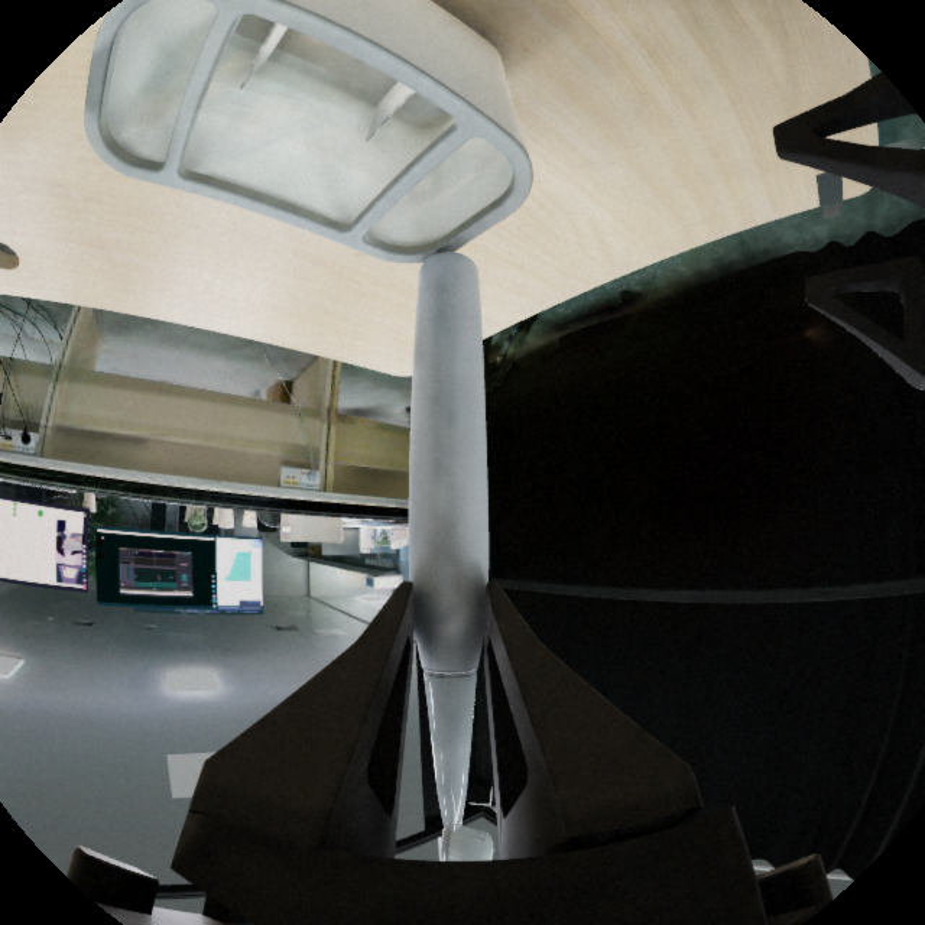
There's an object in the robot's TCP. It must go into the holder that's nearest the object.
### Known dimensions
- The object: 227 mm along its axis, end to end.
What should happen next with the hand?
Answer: Tilt the object's rear end 7° away from the viewer, pivoting on its leading end. Shift the object 3.7 mm to the left and 31.1 mm toward the viewer. Then push it straight in.
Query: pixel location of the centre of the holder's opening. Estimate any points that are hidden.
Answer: [440, 210]
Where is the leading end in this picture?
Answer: [448, 271]
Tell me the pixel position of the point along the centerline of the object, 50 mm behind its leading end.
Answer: [448, 373]
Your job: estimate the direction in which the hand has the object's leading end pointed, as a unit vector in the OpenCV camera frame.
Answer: [-0.01, -0.95, 0.31]
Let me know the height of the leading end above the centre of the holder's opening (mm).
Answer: 5.0 mm
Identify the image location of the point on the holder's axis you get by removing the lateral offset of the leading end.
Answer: [440, 219]
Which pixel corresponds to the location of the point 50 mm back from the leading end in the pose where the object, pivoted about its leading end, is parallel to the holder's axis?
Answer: [447, 381]
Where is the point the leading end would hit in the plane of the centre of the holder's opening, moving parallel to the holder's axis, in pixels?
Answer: [449, 262]
